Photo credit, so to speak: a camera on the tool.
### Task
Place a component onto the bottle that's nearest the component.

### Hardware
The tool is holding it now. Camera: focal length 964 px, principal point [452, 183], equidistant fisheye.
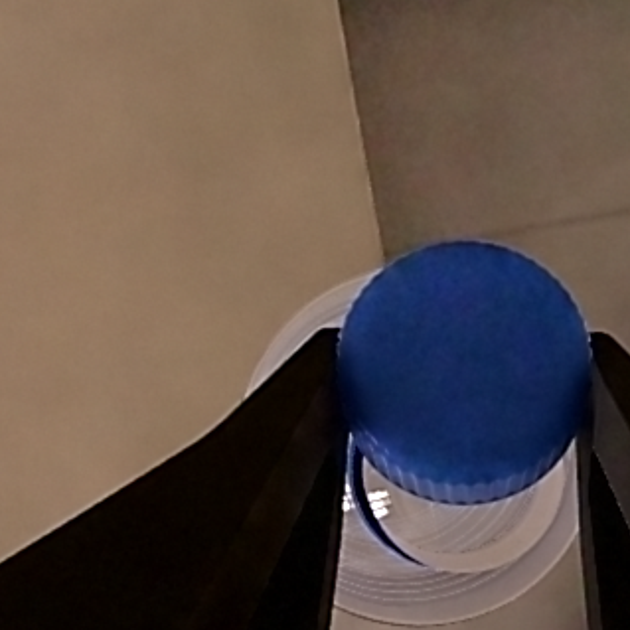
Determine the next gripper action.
Swing the component's rear end 8° right and 16° down in the image, pivoting on its leading end. Move the component 1.6 mm right and 11.8 mm down in the image. Then slide it straight on.

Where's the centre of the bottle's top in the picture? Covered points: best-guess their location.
[467, 476]

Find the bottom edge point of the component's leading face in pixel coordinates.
[463, 506]

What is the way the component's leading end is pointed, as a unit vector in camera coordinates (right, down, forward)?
[0.01, 0.46, 0.89]

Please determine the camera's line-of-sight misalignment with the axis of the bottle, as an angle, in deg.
11°

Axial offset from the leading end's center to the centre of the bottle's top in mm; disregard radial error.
Unclear when looking along the axis: about 0 to 14 mm. A look from the side would settle it.

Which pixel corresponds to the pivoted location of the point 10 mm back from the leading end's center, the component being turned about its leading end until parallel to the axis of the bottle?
[477, 386]

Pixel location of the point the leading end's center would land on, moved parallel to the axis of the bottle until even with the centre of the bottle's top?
[455, 385]

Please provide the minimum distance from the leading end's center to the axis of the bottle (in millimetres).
11.9 mm
